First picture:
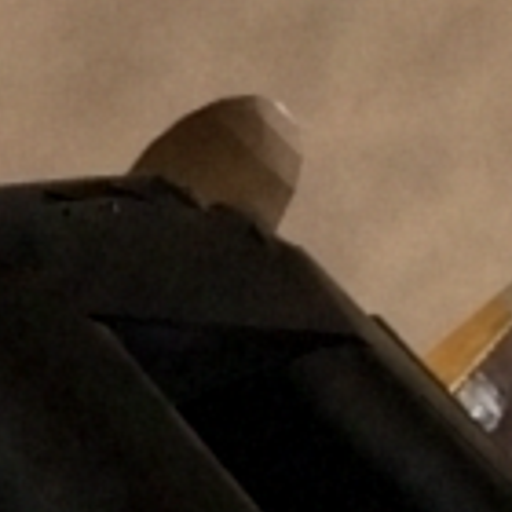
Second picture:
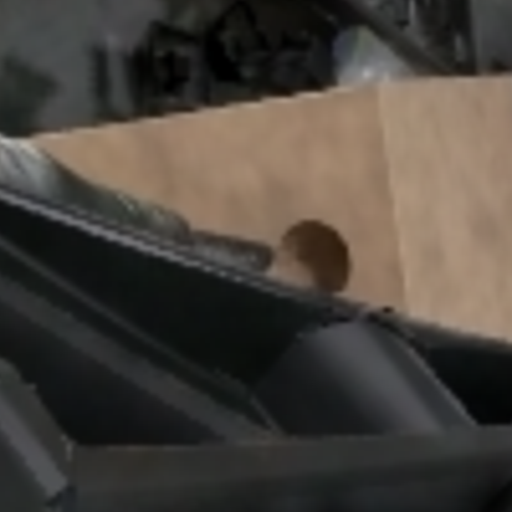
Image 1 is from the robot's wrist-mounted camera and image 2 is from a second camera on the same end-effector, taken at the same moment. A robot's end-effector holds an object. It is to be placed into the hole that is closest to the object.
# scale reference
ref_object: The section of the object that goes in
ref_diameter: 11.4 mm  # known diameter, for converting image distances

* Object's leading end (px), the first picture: (349, 347)
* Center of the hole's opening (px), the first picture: (201, 205)
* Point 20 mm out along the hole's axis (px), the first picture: (424, 419)
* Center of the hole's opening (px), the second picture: (313, 263)
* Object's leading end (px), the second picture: (262, 257)
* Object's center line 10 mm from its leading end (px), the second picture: (221, 251)
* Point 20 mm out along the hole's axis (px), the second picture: (235, 280)
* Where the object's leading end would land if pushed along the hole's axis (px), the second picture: (307, 248)
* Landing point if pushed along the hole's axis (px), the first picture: (222, 224)
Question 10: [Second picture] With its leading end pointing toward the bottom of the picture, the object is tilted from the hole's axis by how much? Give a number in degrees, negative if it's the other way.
10
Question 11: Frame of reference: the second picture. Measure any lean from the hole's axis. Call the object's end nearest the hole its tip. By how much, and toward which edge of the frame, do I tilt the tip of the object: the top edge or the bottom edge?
10° toward the top edge
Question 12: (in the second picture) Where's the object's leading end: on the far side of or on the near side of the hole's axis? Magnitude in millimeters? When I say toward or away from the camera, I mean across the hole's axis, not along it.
0.3 mm to the far side
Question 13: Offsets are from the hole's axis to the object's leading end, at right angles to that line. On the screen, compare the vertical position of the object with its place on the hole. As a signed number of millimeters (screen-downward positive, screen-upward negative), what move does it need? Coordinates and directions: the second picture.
+2.4 mm
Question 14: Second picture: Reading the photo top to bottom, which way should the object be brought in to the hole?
Toward the bottom
